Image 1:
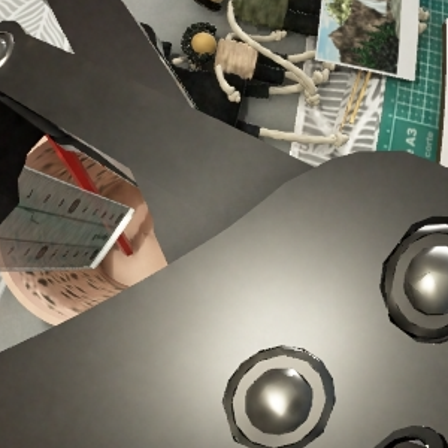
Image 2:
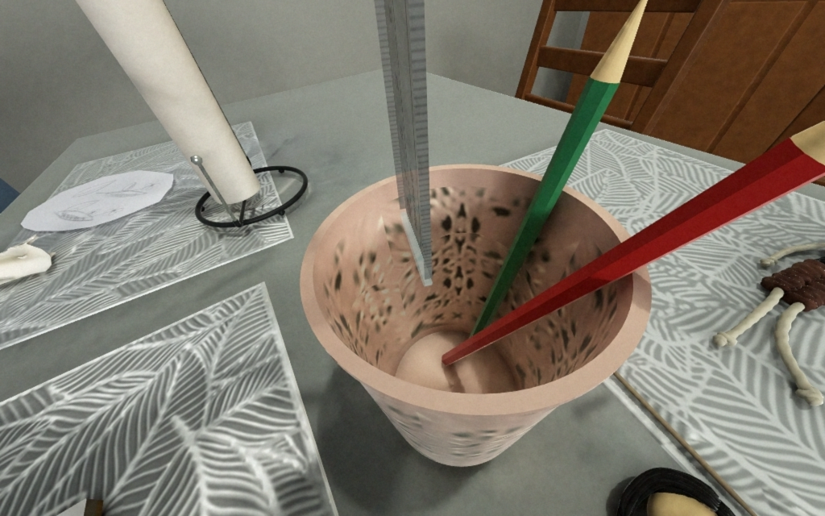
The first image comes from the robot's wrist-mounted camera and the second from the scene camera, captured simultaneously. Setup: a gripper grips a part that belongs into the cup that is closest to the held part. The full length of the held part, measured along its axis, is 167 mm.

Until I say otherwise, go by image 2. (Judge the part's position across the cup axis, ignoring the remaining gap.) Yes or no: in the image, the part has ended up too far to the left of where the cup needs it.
Yes

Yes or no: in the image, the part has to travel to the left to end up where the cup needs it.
No

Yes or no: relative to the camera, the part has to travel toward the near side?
No
